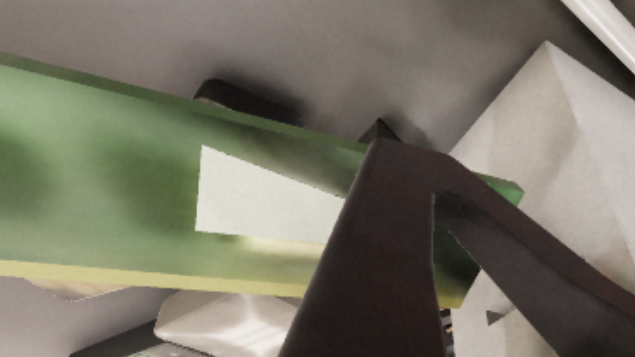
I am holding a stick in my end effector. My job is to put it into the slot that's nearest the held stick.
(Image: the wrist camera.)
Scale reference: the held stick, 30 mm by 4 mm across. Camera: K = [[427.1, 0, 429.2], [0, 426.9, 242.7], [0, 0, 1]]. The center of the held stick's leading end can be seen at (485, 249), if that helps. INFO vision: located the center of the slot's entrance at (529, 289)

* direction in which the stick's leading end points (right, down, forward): [0.88, 0.13, 0.46]
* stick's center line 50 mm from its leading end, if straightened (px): (227, 161)
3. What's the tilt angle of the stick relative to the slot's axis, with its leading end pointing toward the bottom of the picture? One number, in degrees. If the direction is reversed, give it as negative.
-8
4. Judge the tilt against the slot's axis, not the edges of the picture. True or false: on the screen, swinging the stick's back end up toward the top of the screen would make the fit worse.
False
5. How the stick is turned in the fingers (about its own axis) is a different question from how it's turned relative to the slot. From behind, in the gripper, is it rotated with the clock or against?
against
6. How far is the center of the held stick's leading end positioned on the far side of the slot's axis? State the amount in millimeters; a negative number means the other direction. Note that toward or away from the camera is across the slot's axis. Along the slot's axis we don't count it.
-0.1
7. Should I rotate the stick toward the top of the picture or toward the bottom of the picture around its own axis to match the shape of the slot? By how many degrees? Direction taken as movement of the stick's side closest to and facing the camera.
down, 20°
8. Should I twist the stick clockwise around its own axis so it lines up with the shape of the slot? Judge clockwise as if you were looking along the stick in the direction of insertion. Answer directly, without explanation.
yes
